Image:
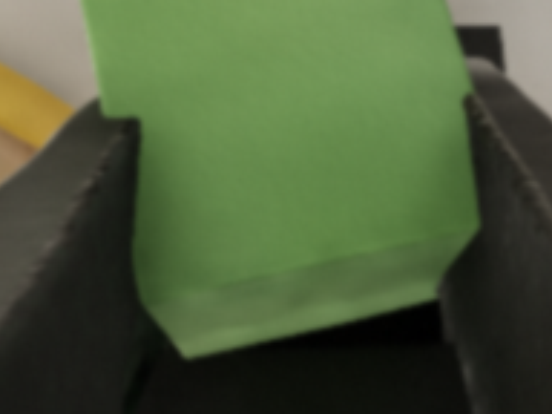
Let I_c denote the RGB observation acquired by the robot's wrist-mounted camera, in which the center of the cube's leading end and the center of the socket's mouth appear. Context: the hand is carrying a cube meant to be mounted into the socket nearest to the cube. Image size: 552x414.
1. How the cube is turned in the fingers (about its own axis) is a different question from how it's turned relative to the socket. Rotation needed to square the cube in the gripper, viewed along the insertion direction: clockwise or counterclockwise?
Clockwise

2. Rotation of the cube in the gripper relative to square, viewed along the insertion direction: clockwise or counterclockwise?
Counterclockwise

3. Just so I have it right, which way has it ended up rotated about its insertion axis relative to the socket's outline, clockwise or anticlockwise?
Anticlockwise

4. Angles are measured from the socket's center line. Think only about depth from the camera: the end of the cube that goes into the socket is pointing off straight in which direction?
Away from the camera

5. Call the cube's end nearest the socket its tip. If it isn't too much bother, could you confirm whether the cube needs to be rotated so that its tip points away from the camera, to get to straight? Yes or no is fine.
No

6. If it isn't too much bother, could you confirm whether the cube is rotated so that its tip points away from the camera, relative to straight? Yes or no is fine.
Yes

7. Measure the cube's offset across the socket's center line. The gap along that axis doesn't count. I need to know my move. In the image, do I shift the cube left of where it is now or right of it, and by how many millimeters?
Right of it, 1.8 mm

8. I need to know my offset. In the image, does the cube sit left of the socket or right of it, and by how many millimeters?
Left of it, 1.8 mm
